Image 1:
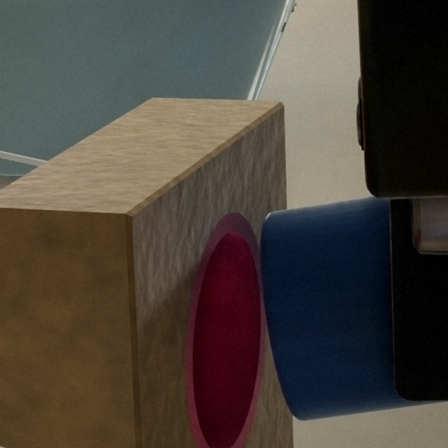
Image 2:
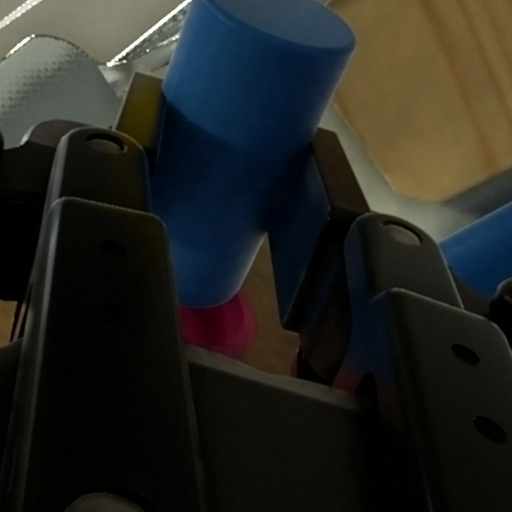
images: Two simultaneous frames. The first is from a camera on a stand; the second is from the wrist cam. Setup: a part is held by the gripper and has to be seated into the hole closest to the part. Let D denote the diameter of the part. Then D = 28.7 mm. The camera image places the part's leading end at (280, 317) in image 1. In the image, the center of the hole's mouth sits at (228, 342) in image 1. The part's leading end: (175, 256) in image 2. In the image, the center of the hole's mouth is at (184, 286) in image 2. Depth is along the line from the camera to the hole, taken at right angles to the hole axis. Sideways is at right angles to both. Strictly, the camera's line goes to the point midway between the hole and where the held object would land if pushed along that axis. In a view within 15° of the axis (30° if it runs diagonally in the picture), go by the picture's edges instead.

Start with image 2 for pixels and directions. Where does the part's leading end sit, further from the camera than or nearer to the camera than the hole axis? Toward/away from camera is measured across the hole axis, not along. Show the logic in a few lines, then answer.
Image 2: leading end at (175, 256), hole at (184, 286)
Image 1: leading end at (280, 317), hole at (228, 342)
Let g be the gap along the axis, d the offset away from image 2's camera, and s the offset to the right in image 2
s ≈ -5.1 mm
In image 2 it looks 3.6 mm out along the axis: 0.84 g + 0.54 d + 0.01 s = 3.6
In image 1 it looks -3.9 mm across the axis (down is positive): 0.95 d + 0.31 s = -3.9
Solving: g = 5.9 mm, d = -2.4 mm
Answer: Nearer

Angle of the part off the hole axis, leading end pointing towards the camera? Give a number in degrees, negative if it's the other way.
-9
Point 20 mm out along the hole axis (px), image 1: (372, 352)
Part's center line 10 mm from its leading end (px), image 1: (353, 306)
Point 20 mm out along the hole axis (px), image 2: (235, 218)
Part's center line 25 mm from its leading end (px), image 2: (215, 160)
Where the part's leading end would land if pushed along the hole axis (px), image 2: (161, 276)
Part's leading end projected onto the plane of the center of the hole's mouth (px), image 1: (239, 314)

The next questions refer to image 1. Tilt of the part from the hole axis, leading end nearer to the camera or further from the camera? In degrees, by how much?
7 degrees nearer

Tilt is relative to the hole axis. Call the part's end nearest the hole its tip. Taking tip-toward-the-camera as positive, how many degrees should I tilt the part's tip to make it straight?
-7 degrees
